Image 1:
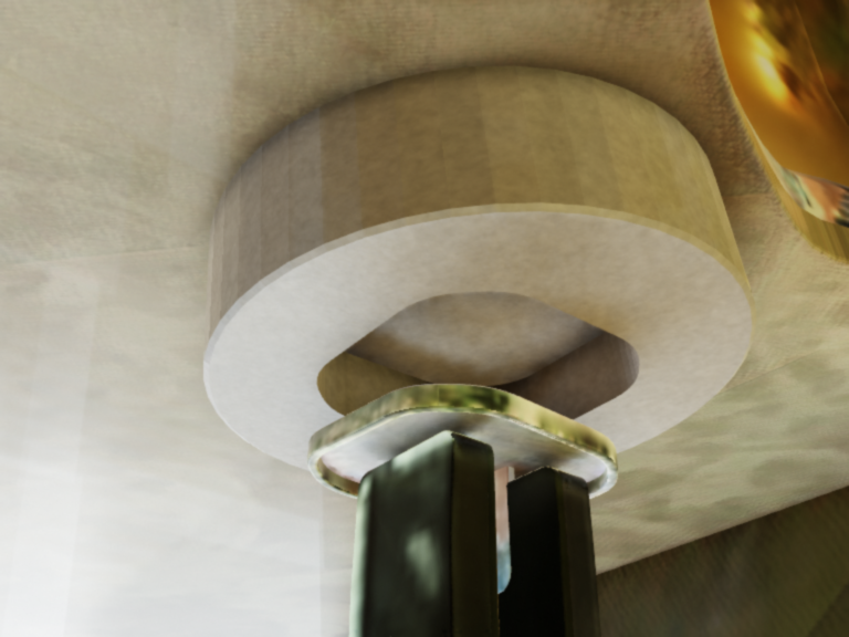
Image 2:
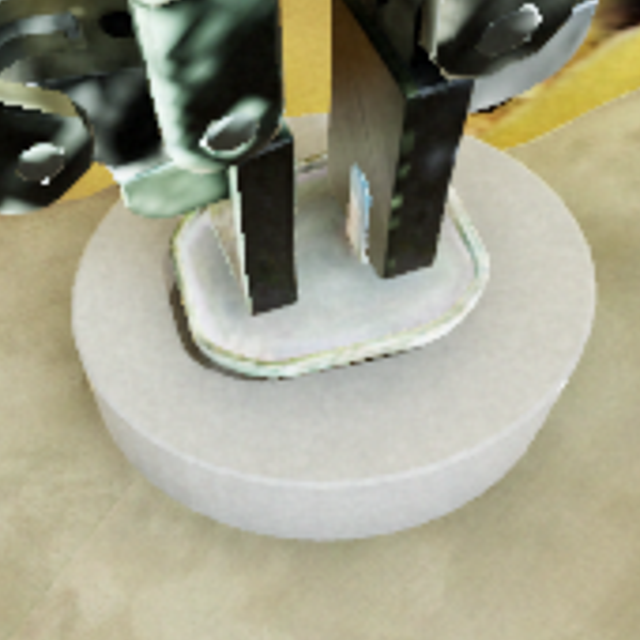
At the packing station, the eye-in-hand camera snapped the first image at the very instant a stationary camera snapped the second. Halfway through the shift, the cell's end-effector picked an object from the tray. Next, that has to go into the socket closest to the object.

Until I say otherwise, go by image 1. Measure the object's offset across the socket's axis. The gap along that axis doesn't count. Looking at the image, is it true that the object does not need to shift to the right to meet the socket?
No
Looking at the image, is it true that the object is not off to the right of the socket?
Yes
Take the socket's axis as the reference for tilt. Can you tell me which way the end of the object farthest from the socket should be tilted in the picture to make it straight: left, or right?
Right
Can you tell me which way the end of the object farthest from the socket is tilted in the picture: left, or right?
Left
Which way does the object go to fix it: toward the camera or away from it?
Toward the camera, 3.9 mm.
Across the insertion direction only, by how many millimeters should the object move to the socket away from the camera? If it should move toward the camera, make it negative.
-3.9 mm
